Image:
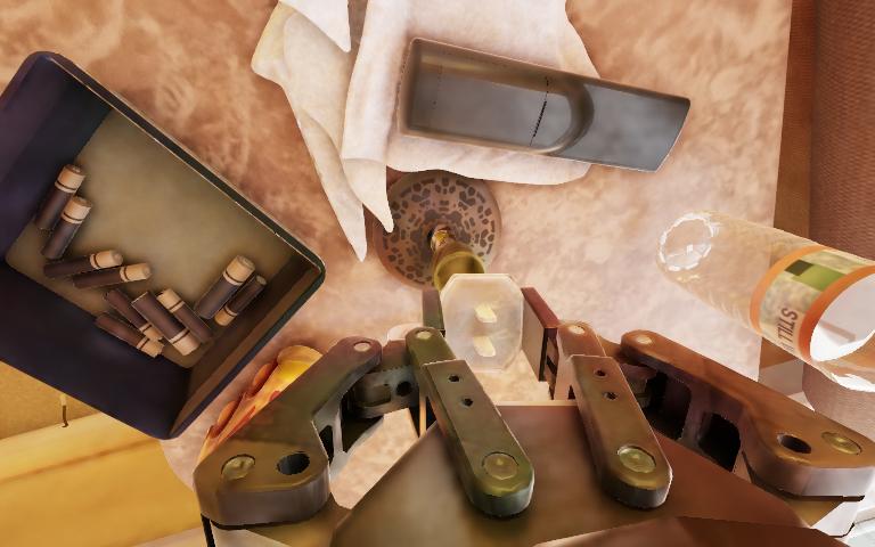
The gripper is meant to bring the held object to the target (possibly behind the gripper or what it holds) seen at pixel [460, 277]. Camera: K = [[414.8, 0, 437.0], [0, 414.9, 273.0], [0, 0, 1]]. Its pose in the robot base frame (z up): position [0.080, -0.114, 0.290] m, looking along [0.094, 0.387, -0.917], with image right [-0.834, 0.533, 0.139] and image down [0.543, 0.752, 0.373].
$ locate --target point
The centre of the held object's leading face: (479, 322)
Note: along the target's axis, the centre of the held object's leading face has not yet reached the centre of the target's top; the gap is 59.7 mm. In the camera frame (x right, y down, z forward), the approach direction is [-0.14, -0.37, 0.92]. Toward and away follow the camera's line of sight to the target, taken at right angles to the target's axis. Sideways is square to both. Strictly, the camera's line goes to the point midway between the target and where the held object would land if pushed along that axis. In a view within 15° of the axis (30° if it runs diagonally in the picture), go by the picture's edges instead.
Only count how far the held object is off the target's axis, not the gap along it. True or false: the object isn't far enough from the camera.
True
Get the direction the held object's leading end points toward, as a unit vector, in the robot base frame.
[0.06, 0.21, -0.98]
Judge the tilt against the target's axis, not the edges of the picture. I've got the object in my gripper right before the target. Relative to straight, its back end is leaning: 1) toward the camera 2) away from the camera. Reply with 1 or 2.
1
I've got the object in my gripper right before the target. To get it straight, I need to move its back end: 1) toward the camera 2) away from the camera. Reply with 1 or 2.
2
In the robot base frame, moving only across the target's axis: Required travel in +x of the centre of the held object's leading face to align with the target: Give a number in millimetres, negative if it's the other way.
-0.4
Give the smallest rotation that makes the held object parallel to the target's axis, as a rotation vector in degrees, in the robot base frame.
[-12, 3, 0]
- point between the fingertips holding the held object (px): (476, 310)
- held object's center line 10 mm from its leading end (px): (484, 329)
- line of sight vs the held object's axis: 19°
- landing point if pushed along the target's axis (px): (453, 268)
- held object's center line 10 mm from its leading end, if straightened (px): (485, 334)
